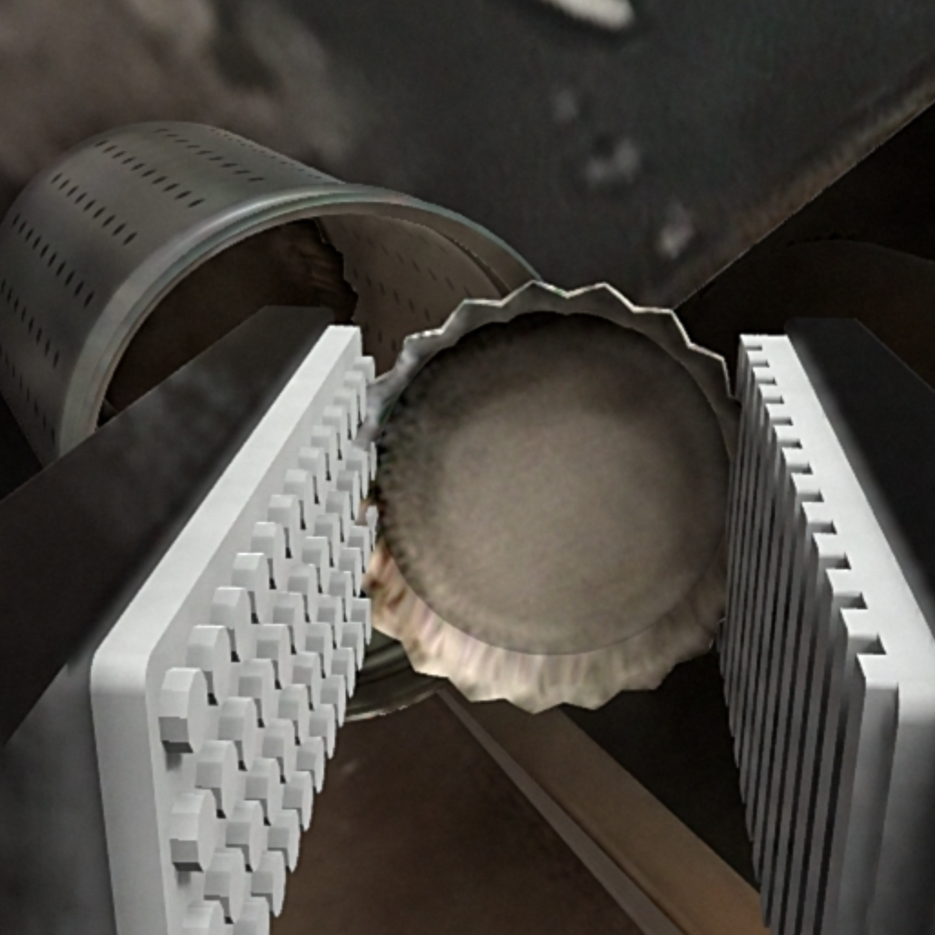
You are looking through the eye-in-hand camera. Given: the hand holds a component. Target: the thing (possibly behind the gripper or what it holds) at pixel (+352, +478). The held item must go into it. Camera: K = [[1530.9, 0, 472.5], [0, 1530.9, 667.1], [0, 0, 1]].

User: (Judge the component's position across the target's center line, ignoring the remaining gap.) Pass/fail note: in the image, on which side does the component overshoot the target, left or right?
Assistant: Right
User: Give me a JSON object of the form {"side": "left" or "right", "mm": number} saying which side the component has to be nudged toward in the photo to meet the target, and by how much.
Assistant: {"side": "left", "mm": 12.6}
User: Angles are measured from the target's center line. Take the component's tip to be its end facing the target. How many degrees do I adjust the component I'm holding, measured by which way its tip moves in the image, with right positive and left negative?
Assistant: -27.5°
